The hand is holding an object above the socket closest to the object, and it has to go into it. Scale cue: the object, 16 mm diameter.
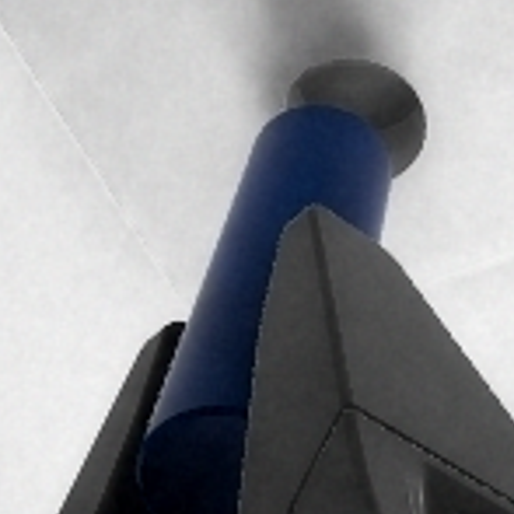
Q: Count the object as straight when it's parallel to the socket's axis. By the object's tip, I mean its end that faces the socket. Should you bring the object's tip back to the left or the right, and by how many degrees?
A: The left, 2°
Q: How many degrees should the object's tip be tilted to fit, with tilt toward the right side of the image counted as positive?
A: -2°
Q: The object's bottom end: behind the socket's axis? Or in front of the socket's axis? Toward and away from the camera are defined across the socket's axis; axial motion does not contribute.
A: Behind
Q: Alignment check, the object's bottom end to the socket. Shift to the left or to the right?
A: Right
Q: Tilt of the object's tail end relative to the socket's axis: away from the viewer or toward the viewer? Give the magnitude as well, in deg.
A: Away, 2°
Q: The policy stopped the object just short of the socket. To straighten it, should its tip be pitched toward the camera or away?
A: Its tip should be pitched away from the camera.
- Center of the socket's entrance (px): [352, 124]
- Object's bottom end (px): [321, 165]
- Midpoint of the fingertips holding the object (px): [270, 302]
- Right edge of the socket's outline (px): [424, 138]
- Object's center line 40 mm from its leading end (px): [254, 411]
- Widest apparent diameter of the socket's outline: 145 px
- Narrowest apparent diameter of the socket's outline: 127 px
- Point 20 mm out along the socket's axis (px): [336, 218]
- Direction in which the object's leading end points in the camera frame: [0.14, -0.43, 0.89]
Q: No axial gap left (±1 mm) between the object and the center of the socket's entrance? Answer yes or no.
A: No
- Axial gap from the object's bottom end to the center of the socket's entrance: 6.4 mm
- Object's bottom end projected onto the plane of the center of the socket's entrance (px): [327, 138]
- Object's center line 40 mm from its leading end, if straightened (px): [272, 404]
